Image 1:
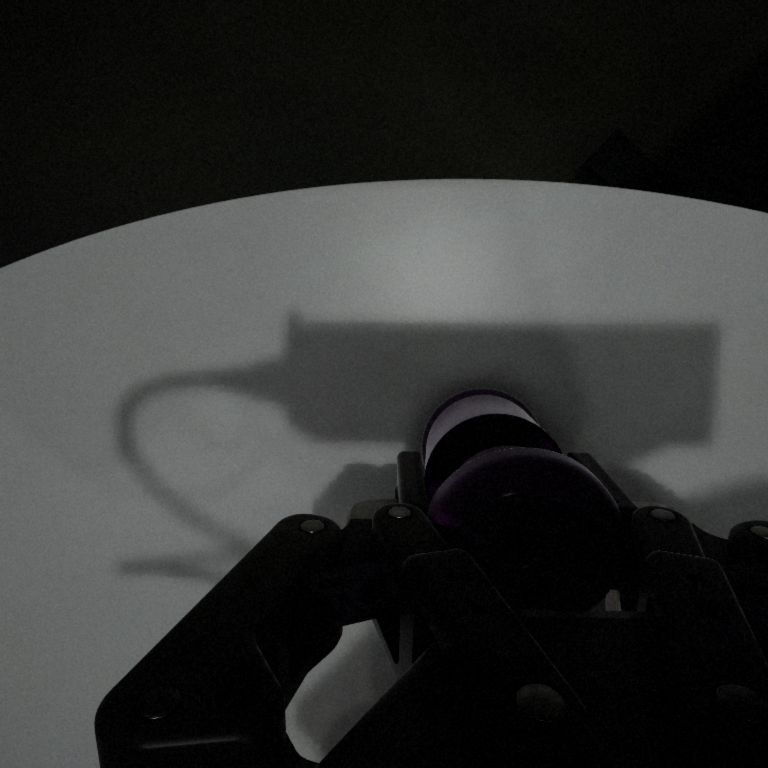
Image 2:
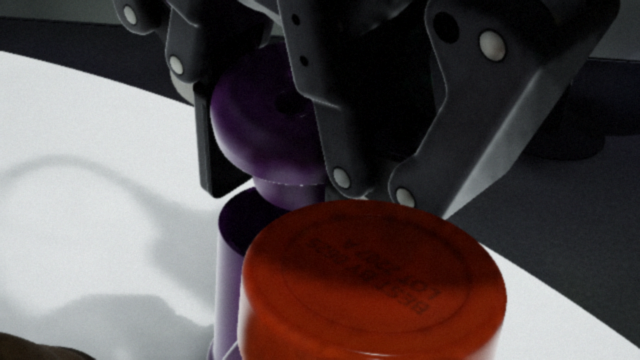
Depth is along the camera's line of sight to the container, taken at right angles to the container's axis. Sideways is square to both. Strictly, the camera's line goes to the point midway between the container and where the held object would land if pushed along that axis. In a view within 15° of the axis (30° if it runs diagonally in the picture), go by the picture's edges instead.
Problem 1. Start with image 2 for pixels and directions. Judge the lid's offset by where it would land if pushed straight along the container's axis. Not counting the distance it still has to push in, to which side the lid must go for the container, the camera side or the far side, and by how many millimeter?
To the camera side, 1 mm.

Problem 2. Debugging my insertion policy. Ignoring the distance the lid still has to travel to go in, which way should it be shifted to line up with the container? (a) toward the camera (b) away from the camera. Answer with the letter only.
a

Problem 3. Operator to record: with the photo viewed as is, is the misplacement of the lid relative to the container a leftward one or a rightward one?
Rightward

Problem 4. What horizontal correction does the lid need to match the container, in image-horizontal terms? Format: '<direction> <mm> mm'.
left 2 mm

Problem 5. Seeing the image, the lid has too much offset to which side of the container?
The right

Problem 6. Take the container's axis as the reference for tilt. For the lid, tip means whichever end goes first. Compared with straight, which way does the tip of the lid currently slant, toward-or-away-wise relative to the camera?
Away from the camera

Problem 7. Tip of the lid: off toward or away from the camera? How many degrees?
Away, 13°

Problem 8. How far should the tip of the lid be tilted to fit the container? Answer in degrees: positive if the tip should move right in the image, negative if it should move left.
-6°
